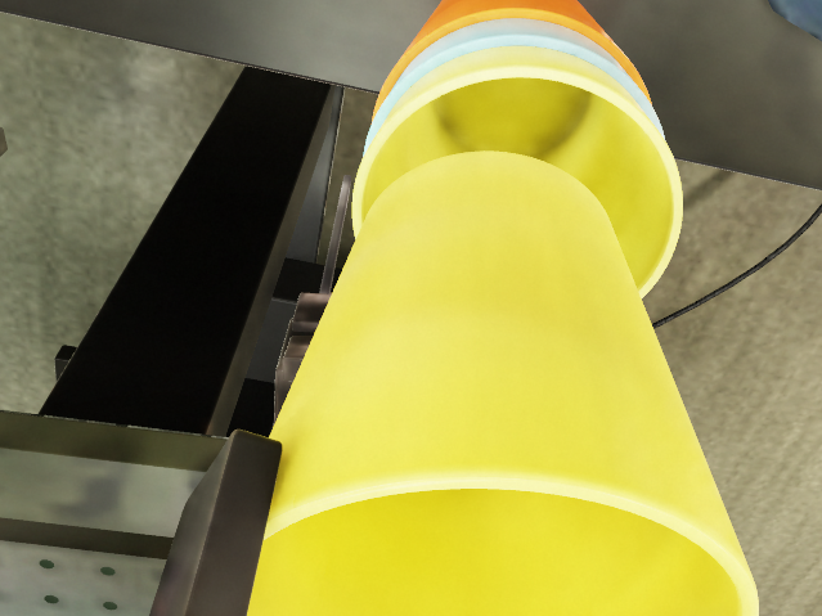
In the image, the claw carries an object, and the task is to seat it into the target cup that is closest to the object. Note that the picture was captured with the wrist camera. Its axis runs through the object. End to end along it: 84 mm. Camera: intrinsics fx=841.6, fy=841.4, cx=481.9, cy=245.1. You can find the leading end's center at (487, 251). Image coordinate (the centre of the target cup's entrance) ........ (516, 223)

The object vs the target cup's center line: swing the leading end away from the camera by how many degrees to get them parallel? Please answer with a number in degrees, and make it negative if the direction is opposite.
7

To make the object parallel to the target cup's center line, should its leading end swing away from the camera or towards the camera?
Away

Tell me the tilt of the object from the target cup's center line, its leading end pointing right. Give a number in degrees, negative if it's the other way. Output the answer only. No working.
1

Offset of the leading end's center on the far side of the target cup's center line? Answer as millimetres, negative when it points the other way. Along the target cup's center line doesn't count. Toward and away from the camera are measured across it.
-3.2

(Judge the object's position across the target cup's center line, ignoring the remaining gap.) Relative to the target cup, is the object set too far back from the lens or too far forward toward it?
Too far forward toward the lens, 3.2 mm.

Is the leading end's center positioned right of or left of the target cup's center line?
Left

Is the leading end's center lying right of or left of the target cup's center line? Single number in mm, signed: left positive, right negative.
7.0

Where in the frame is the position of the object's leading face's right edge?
(613, 249)

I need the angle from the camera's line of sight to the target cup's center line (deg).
32 deg

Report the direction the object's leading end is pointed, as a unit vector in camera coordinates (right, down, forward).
[0.01, -0.65, 0.76]

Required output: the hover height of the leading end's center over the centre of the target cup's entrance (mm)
16.3 mm

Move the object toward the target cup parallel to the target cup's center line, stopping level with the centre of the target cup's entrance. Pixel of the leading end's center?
(487, 213)

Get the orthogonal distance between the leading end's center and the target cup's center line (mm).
7.7 mm
